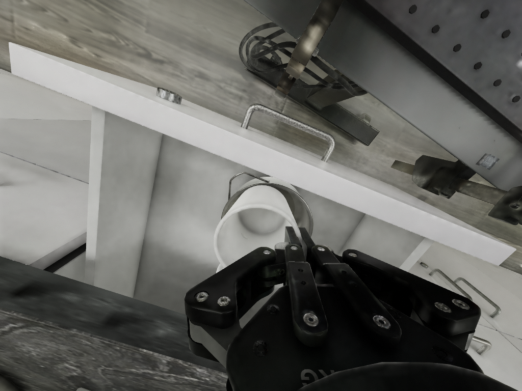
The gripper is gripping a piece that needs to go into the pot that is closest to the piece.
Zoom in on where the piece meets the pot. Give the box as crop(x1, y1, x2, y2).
crop(150, 80, 380, 310)
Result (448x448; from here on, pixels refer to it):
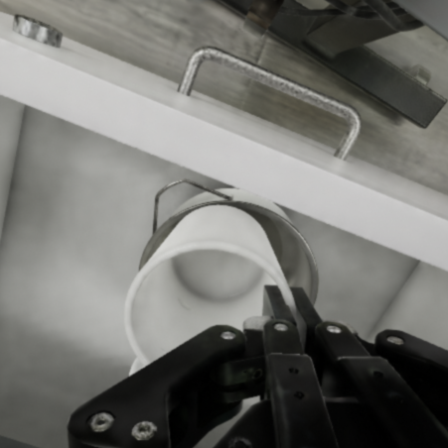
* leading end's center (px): (218, 254)
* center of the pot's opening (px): (227, 286)
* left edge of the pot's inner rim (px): (143, 279)
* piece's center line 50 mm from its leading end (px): (214, 289)
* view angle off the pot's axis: 30.7°
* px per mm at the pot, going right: 1.5
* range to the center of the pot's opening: 24.7 cm
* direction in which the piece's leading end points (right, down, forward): [0.05, -0.27, 0.96]
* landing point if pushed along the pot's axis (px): (219, 251)
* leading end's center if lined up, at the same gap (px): (226, 290)
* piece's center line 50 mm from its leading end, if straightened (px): (214, 297)
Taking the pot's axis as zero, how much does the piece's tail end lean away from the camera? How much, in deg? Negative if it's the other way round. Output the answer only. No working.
-5.4
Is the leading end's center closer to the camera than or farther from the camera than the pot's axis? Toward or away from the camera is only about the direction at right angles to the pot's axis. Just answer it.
closer
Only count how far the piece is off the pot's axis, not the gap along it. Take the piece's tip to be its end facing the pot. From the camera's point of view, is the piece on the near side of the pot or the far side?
The near side.
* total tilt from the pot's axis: 5.4°
